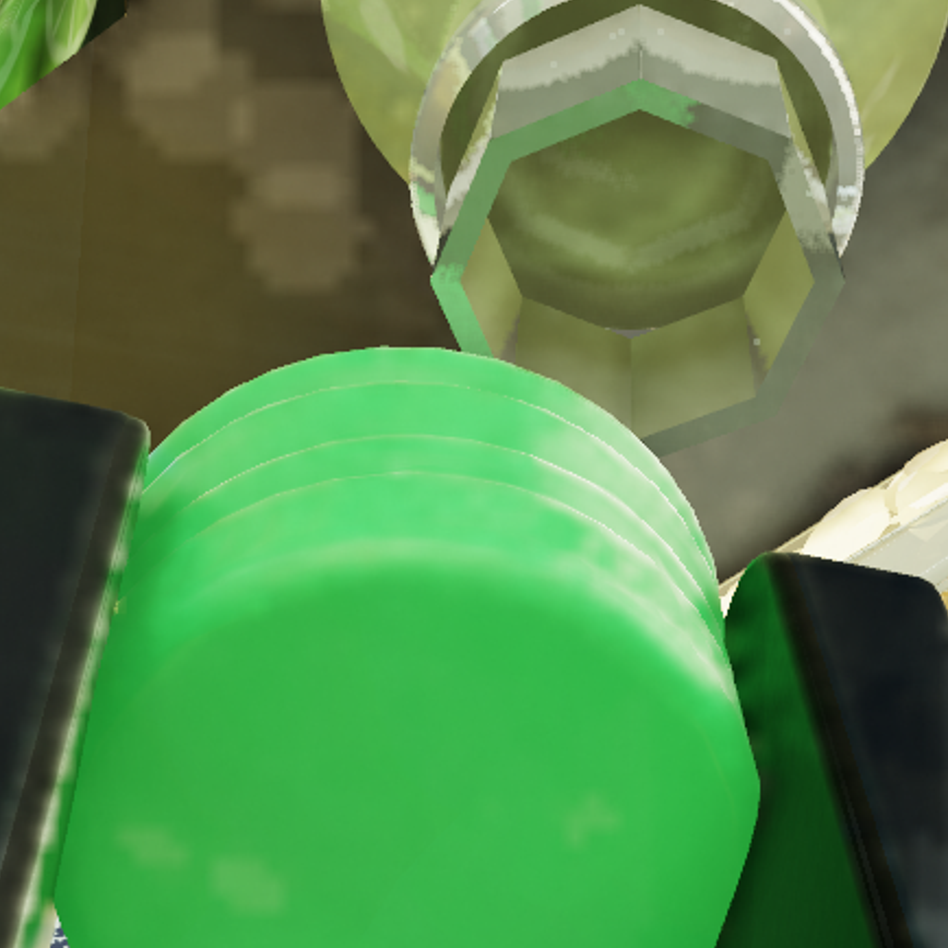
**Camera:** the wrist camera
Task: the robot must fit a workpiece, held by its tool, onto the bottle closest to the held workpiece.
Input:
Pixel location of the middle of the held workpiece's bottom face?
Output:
[400, 619]

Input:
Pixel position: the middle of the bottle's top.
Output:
[634, 281]

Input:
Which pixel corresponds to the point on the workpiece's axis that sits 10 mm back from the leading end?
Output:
[399, 748]

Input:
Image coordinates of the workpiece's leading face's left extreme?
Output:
[94, 603]

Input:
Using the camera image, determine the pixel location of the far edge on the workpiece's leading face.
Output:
[383, 870]

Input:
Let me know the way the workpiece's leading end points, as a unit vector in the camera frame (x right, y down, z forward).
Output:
[0.05, -0.49, 0.87]

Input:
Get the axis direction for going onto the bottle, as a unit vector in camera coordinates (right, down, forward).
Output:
[0.13, -0.48, 0.87]

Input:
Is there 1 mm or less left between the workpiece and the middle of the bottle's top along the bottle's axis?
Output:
no

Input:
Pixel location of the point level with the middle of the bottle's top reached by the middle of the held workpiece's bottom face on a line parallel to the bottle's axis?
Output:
[446, 360]

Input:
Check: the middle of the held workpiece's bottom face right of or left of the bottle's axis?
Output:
left

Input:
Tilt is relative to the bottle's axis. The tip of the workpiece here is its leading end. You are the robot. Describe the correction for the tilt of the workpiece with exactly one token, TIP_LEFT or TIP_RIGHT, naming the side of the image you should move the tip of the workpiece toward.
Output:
TIP_RIGHT

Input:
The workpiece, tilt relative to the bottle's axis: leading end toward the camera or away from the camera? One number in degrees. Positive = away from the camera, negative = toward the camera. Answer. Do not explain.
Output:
0

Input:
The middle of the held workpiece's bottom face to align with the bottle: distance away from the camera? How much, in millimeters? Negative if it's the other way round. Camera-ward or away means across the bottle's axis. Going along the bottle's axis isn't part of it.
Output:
-5.1

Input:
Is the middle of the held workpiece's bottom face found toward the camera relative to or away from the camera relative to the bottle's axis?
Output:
away

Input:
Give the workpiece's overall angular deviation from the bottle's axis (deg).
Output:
5

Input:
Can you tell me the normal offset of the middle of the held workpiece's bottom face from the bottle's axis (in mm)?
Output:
10.5
